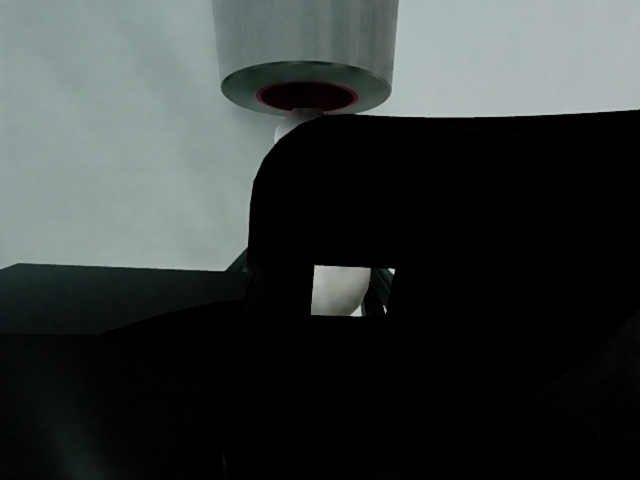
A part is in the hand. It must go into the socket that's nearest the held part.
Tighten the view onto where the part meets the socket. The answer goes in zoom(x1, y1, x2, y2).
zoom(200, 0, 380, 180)
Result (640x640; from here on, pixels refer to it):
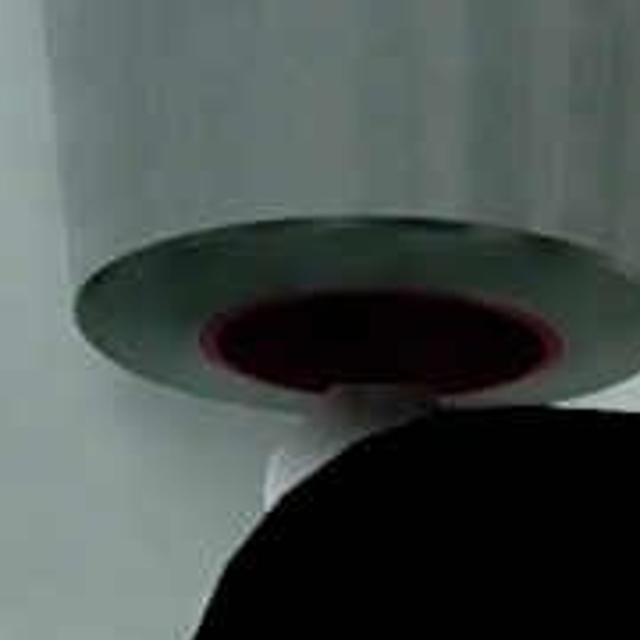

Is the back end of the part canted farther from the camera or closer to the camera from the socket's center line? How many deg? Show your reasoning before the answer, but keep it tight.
If it were straight, the part would be seen about 76° from end-on
It's seen about 91° from end-on
Its back end leans 91 - 76 = 15° farther from the camera, so its leading end points closer to the camera
So: Farther, 15°

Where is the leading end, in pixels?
[380, 383]

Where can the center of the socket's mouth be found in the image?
[383, 355]

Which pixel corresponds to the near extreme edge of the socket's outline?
[382, 294]

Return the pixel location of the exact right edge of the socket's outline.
[544, 358]

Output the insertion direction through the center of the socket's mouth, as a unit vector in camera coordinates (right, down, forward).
[0.00, -0.96, -0.29]

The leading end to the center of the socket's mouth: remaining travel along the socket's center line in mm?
3.6 mm

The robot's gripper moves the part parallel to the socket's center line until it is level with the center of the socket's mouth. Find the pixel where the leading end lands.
[379, 344]
